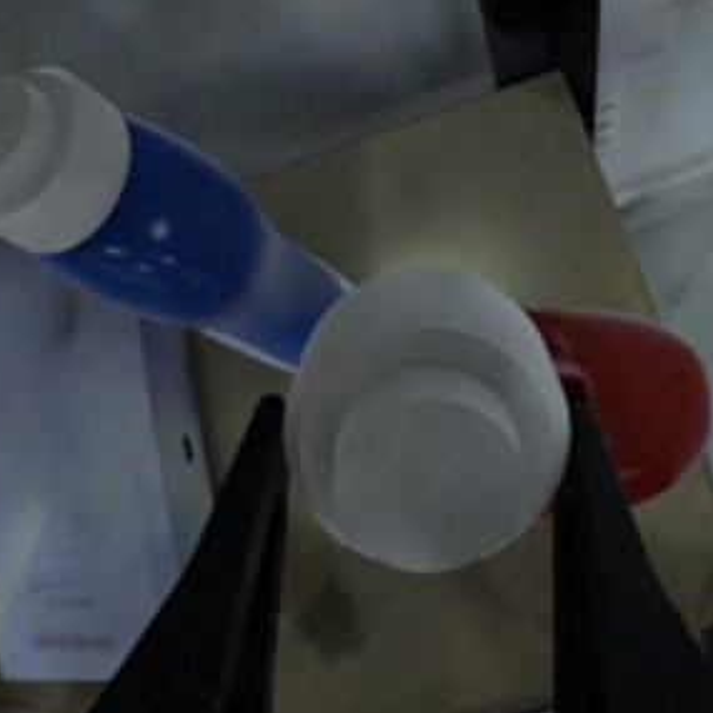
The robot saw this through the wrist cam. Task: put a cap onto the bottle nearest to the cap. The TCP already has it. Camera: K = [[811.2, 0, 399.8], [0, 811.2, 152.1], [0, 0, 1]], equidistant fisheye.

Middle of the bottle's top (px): (494, 405)
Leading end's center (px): (425, 399)
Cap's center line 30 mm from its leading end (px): (426, 479)
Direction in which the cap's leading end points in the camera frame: [0.02, -0.08, 1.00]
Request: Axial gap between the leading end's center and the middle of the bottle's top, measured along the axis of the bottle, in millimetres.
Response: Hard to tell from nearly end-on: about 14 to 30 mm. A look from the side would settle it.
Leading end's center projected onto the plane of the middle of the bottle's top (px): (439, 405)
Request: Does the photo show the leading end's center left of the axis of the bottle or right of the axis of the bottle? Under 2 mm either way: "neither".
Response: Left
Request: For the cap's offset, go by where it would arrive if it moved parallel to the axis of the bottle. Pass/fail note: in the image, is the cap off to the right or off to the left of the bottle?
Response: Off to the left
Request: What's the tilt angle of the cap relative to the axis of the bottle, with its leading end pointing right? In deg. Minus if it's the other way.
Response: -9
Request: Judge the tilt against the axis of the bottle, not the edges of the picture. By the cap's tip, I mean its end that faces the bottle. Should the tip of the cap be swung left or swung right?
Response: It should be swung right.
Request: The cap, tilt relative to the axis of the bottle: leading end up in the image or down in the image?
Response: Up
